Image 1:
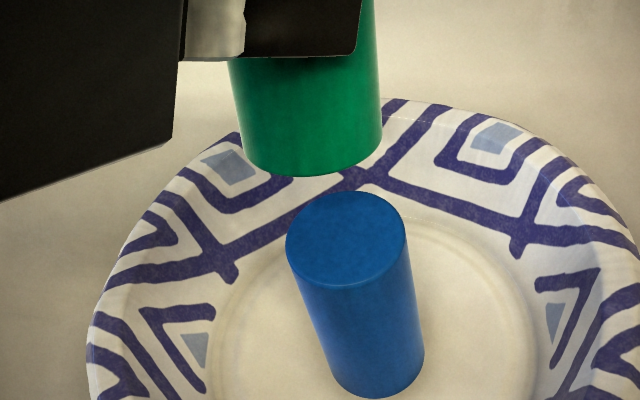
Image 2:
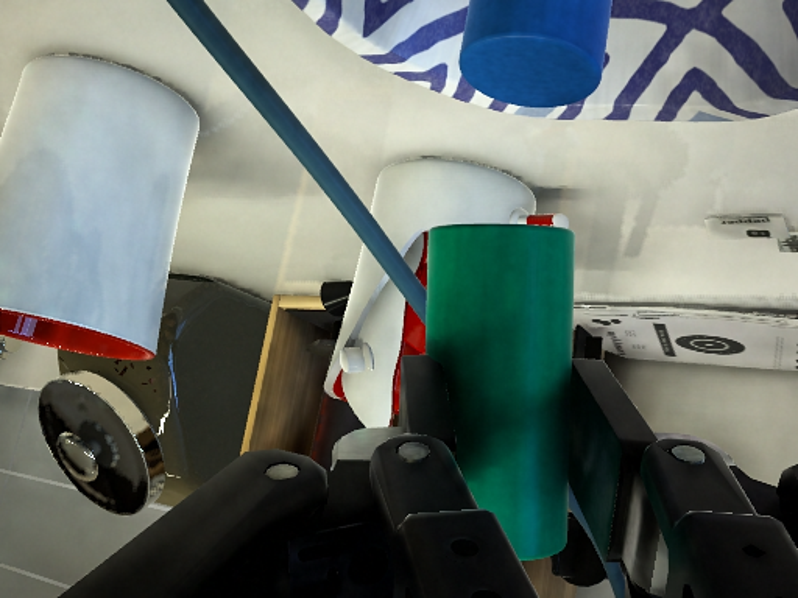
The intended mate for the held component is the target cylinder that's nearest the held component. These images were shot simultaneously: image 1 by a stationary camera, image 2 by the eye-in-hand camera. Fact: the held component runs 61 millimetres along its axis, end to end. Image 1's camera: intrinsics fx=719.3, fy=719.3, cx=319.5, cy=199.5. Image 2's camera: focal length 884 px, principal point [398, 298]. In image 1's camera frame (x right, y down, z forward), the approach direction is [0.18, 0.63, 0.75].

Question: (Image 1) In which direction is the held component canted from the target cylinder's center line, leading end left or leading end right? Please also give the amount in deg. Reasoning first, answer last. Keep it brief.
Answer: Leading end at [313, 141]
10 mm back along its center line: [307, 97]
If it were straight, that would be at [303, 105]
The difference has a component of 6.0 px right
At about 5.17 px/mm, that's 6.0 / 5.17 = 1.2 mm
Its back end leans asin(1.2 / 10) = 7° that way, so its leading end points left
=> left, 7°

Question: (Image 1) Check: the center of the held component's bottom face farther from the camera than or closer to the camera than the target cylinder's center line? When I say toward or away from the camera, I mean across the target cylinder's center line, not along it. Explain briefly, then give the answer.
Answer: Image 1: leading end at [313, 141], target cylinder at [343, 235]
Image 2: leading end at [501, 229], target cylinder at [528, 76]
Let g be the gap along the axis, d the offset away from image 1's camera, and s the offset to the right in image 1
s ≈ -1.3 mm
In image 1 it looks 19.8 mm out along the axis: 0.62 g + 0.79 d = 19.8
In image 2 it looks 29.1 mm out along the axis: 0.88 g + 0.28 d + 0.38 s = 29.1
Solving: g = 34.2 mm, d = -1.8 mm
=> closer

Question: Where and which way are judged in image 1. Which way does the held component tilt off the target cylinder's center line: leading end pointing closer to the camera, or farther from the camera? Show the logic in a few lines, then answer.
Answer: If it were straight, the held component would be seen about 46° from end-on
It's seen about 61° from end-on
Its back end leans 61 - 46 = 15° farther from the camera, so its leading end points closer to the camera
=> closer

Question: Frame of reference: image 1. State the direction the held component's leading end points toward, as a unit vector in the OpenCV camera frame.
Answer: [0.11, 0.82, 0.56]

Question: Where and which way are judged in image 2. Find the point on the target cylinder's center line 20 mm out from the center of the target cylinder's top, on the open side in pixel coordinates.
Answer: [513, 166]

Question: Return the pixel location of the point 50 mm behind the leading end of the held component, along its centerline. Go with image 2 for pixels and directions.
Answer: [494, 486]

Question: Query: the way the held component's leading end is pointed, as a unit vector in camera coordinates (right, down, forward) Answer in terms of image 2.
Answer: [0.03, -1.00, -0.01]

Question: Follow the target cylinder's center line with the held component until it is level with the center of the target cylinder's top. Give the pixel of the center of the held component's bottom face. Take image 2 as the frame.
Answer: [527, 71]

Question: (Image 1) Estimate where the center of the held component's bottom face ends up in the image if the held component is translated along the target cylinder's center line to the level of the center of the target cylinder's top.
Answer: [339, 240]

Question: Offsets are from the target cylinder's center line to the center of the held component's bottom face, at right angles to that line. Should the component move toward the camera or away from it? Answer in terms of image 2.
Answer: away

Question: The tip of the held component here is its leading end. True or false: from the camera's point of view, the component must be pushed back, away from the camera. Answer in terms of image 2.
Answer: True
